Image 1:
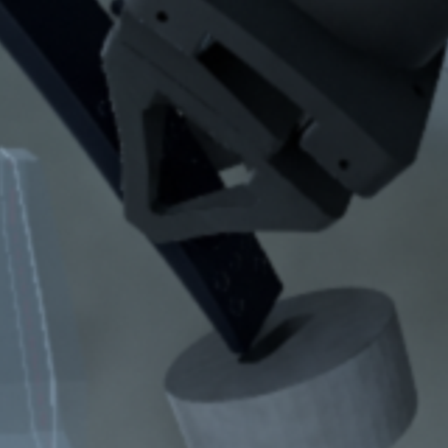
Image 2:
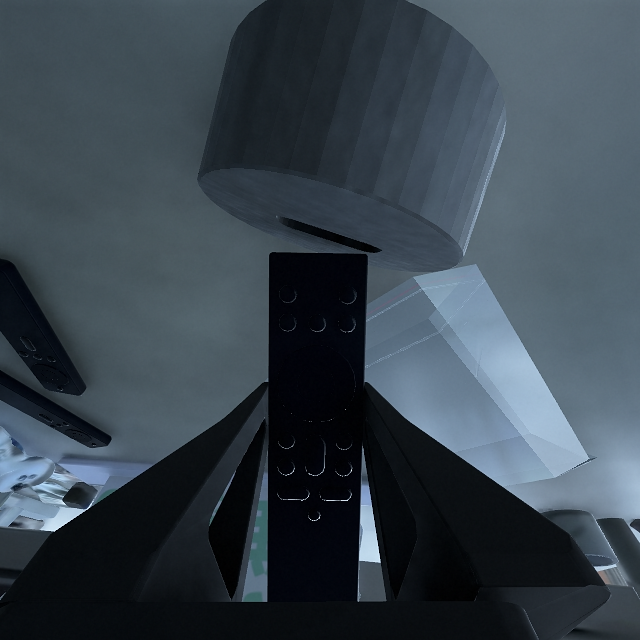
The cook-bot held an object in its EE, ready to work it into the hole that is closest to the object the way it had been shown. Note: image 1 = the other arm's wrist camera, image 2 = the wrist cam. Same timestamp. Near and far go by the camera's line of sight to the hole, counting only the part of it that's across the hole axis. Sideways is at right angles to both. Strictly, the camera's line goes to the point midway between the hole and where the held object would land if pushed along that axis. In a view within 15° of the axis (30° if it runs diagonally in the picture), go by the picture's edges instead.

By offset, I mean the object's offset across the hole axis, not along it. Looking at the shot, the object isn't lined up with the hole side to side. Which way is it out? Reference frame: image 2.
Left
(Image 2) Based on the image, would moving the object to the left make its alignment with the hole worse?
Yes
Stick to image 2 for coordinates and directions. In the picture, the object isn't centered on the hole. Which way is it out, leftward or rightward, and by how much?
Leftward, 1.9 mm
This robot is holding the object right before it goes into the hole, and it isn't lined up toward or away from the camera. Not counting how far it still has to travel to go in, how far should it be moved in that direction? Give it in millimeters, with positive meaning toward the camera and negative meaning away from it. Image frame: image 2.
+7.5 mm
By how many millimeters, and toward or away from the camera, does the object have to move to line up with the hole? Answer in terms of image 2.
7.5 mm toward the camera.
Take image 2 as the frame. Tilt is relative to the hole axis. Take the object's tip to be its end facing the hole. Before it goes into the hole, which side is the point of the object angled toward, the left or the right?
It's angled toward the left.
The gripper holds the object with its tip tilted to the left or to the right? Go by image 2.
The tip is tilted to the left.
